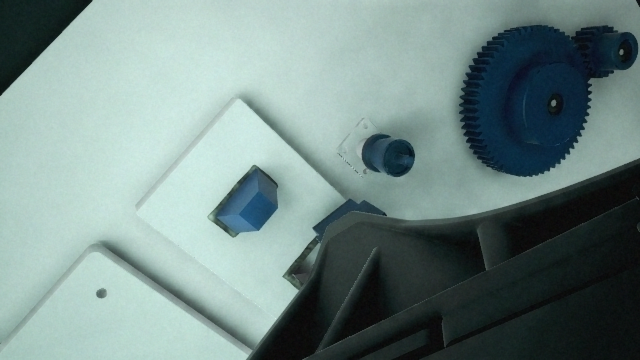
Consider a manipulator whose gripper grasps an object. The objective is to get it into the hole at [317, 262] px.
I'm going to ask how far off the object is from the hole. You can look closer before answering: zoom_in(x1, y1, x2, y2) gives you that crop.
zoom_in(240, 120, 480, 360)
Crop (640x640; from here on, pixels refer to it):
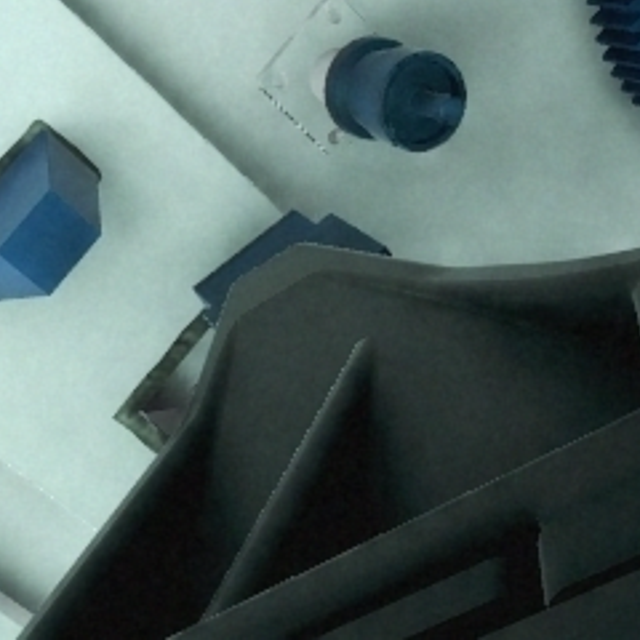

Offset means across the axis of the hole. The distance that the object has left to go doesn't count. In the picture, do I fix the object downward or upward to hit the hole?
Fix it downward in the picture.

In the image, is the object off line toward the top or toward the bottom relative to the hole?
Toward the top

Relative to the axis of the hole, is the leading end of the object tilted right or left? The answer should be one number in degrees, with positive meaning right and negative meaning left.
3

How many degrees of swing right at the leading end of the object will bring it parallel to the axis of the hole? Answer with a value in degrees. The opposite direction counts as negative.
-3

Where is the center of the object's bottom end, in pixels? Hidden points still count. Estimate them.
(259, 272)

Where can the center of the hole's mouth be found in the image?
(206, 381)

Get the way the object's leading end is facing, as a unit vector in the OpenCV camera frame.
[-0.33, -0.22, 0.92]

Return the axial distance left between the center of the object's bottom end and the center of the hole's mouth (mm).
3.0 mm

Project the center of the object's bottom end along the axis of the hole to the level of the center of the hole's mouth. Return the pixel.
(250, 266)
